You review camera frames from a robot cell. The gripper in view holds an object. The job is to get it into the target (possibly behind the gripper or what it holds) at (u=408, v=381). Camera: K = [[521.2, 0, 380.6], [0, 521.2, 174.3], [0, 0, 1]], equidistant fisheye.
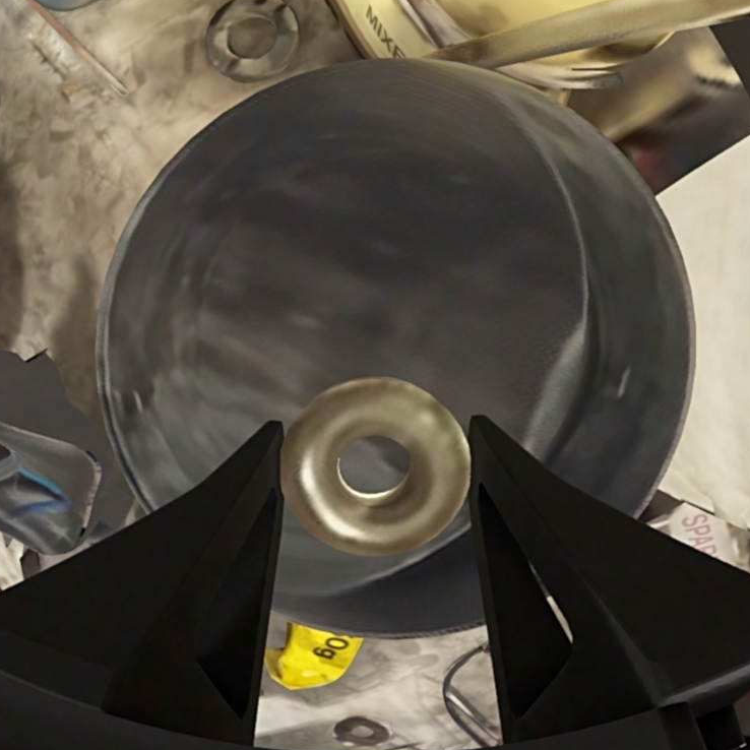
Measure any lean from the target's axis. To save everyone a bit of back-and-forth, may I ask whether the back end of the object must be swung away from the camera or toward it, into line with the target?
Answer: Away
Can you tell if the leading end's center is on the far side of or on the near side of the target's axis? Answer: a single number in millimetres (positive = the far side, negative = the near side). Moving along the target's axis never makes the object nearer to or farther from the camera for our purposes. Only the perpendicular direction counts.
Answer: 16
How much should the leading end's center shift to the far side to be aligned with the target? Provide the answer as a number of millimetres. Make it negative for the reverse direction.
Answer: -16
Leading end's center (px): [374, 461]
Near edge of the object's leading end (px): [358, 377]
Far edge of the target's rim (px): [453, 628]
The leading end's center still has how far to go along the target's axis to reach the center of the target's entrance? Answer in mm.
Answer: Can't tell exactly when looking along the axis: about 3 to 17 mm. A side view would settle it.
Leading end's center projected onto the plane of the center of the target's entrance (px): [374, 452]
